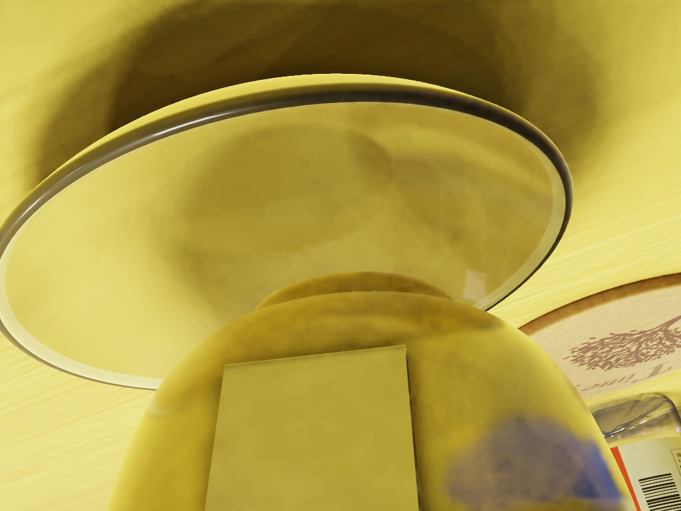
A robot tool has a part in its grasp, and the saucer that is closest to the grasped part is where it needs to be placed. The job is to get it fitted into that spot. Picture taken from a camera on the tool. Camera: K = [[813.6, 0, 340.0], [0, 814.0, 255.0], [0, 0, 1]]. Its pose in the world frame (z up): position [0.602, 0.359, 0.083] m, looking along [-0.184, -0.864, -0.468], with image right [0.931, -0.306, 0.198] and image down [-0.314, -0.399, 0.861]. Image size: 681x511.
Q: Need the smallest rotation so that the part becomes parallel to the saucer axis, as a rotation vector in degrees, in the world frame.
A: [2, 9, 0]
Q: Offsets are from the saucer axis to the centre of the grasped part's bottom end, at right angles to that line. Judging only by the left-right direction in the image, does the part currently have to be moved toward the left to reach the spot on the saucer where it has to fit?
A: Yes
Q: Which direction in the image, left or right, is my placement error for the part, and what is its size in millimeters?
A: Right, 8.6 mm
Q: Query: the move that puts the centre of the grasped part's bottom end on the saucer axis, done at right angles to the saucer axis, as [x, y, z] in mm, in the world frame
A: [-8.2, 2.5, 0.0]
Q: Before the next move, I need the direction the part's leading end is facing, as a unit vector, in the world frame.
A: [0.16, -0.04, -0.99]
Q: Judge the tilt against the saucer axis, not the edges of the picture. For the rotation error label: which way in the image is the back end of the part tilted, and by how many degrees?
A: Left, 9°
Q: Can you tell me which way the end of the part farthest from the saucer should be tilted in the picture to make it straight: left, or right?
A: Right
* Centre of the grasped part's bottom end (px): (354,317)
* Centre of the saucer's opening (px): (294,283)
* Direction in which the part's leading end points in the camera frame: [-0.04, -0.88, 0.47]
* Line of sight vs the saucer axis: 63°
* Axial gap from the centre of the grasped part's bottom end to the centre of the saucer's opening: 7.9 mm
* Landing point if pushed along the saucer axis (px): (345,274)
